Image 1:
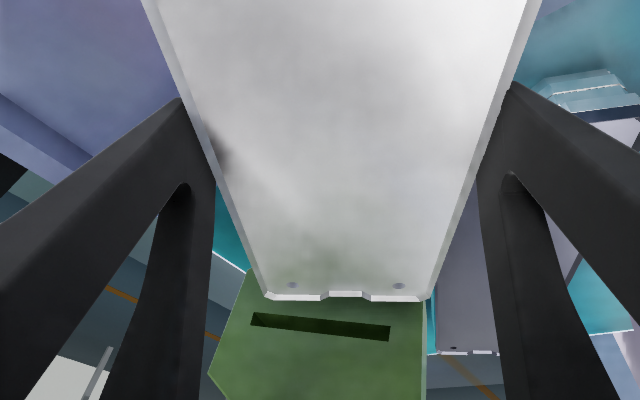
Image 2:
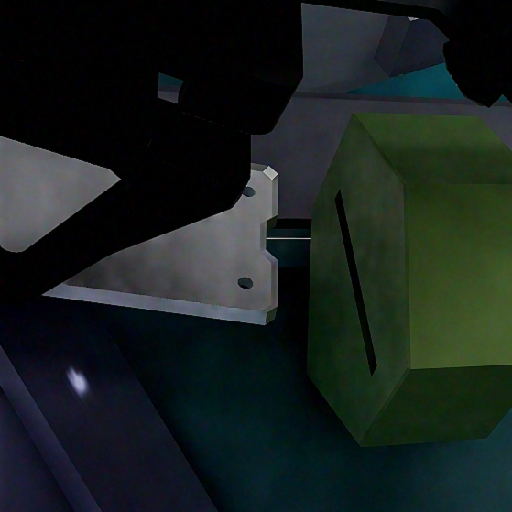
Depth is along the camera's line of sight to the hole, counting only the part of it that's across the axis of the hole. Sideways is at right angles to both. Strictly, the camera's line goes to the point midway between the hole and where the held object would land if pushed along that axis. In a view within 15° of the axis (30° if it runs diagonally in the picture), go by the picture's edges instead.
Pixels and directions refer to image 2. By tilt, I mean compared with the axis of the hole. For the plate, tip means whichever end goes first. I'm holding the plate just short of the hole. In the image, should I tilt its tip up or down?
Up
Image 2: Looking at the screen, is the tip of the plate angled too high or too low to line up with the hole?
Too low
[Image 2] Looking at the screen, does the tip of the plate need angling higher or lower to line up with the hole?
Higher
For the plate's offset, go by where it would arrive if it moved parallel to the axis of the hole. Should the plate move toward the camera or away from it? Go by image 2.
toward
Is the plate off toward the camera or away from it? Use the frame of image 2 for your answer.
away
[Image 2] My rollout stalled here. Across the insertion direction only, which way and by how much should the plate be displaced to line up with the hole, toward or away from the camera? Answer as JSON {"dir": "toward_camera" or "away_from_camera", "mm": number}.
{"dir": "toward_camera", "mm": 11}
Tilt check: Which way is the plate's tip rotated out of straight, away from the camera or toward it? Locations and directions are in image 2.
The tip is rotated 6° toward the camera.
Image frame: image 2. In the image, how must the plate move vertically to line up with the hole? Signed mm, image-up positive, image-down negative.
-9 mm
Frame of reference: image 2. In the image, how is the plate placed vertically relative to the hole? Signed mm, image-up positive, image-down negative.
+9 mm
